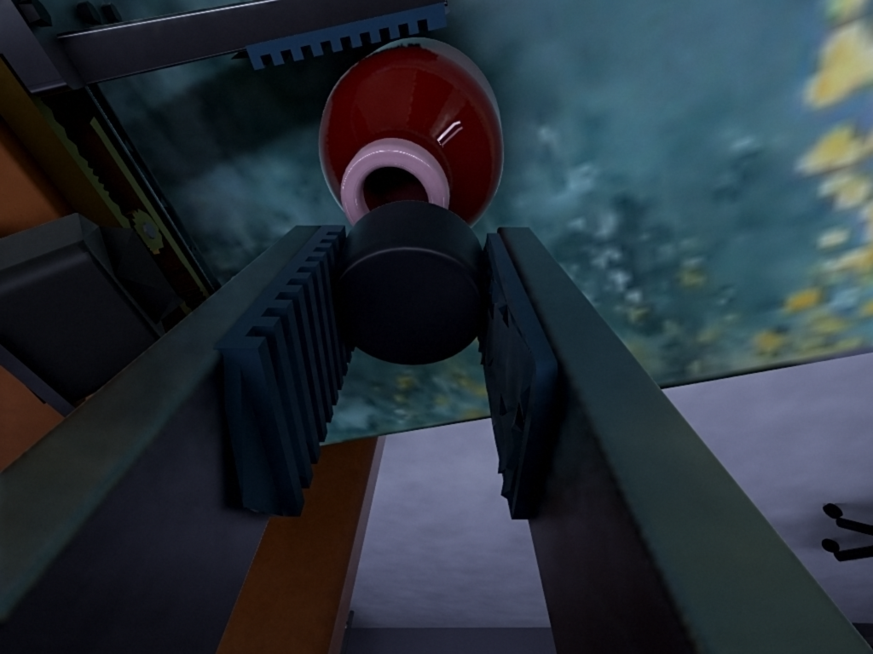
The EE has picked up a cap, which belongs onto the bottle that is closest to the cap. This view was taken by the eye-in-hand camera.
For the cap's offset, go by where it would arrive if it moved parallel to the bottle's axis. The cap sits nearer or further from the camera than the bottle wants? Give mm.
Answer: Further, 3.9 mm.
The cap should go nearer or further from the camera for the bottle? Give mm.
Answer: Nearer, 3.9 mm.
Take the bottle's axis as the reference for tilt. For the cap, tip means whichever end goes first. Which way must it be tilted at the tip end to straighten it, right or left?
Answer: right
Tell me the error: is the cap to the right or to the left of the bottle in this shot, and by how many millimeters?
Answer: To the right, 7.3 millimeters
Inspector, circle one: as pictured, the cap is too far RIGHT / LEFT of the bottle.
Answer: Right
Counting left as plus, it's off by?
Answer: -7.3 mm
